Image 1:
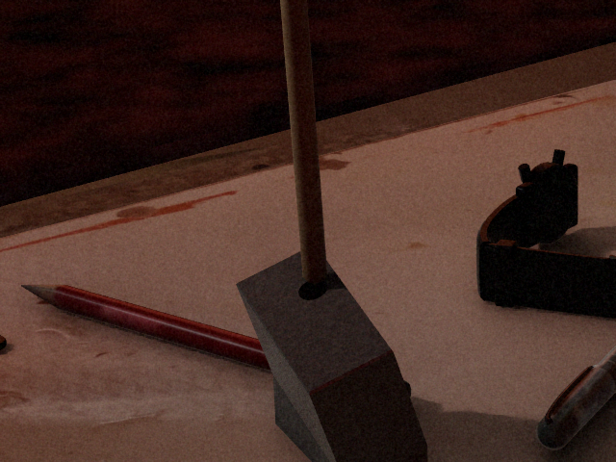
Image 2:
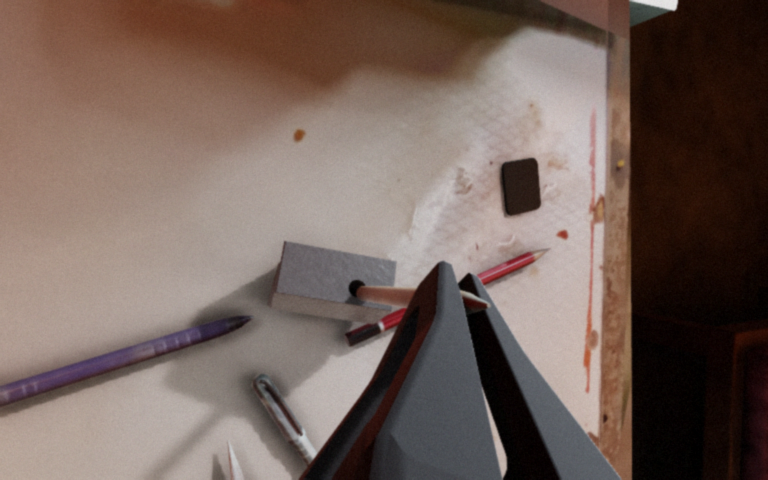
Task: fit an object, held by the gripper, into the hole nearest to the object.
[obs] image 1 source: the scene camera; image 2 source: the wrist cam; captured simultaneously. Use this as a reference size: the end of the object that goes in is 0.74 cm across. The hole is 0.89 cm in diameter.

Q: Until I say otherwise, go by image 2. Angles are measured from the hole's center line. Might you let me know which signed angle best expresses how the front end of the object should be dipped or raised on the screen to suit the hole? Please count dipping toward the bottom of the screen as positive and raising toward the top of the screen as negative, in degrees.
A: +14.3°

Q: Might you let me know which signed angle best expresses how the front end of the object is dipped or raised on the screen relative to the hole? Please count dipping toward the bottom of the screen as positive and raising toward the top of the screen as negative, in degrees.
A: -14.3°

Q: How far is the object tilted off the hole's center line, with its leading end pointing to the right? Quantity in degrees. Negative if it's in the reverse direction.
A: -0.8

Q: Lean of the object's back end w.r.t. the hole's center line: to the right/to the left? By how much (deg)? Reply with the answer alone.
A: 0.8 degrees right

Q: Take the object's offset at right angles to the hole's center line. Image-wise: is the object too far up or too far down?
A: Too far down

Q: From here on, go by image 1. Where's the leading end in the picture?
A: (315, 278)

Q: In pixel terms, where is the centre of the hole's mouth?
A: (313, 289)

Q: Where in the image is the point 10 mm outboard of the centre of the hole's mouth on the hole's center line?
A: (303, 264)

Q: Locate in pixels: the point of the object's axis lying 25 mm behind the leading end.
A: (309, 206)

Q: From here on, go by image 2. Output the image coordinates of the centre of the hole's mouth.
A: (357, 288)

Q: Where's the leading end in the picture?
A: (362, 293)

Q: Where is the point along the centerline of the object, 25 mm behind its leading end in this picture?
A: (374, 294)

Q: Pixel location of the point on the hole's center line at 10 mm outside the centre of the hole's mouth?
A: (361, 283)

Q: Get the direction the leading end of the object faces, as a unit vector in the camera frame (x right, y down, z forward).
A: [-0.26, 0.08, 0.96]

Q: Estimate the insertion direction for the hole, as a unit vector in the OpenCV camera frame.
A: [-0.25, 0.33, 0.91]

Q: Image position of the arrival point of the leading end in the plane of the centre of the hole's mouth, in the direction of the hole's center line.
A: (362, 293)

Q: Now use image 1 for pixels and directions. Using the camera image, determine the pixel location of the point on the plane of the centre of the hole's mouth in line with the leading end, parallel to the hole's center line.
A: (316, 280)

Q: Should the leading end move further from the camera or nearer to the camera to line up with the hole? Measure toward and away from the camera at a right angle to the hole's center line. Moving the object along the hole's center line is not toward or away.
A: nearer

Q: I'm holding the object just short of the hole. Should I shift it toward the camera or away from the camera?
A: I should shift it toward the camera.
